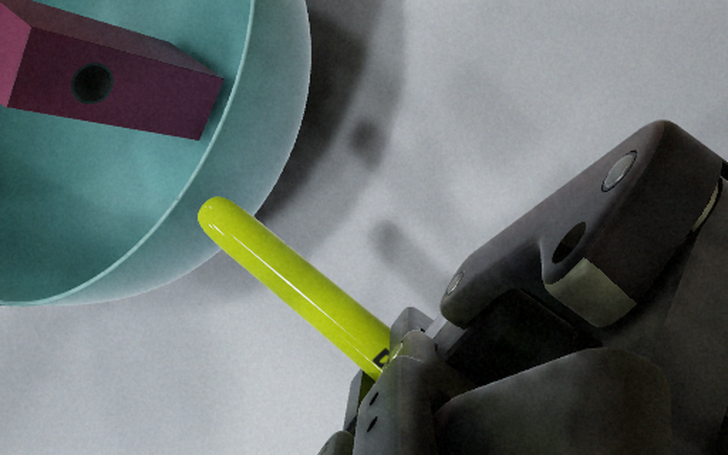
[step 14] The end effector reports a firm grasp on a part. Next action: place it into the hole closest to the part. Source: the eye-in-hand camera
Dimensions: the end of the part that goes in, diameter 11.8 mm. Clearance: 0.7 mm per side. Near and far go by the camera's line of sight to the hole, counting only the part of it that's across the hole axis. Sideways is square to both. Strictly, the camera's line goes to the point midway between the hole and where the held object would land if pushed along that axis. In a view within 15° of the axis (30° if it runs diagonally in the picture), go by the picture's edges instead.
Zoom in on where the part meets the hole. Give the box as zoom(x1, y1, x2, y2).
zoom(0, 0, 420, 420)
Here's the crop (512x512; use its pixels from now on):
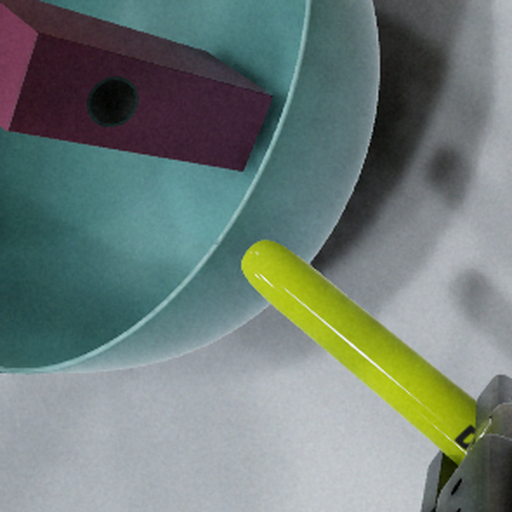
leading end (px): (254, 253)
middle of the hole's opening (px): (113, 102)
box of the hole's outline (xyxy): [90, 79, 135, 124]
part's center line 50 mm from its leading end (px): (425, 395)
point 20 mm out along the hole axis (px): (148, 131)
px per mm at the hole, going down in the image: 3.6
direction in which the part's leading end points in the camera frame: [-0.76, -0.58, 0.30]
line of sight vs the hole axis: 34.5°
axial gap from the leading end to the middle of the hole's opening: 84.7 mm
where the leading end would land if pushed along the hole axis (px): (79, 102)
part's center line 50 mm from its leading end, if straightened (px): (403, 382)

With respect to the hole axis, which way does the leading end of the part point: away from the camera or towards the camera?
towards

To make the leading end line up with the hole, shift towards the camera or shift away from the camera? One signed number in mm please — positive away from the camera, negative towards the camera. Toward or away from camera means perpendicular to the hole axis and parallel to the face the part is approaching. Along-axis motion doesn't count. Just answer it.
7.5

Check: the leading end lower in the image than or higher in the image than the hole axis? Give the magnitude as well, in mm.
lower, 6.2 mm

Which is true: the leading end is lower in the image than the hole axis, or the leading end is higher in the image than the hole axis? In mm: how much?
lower, 6.2 mm
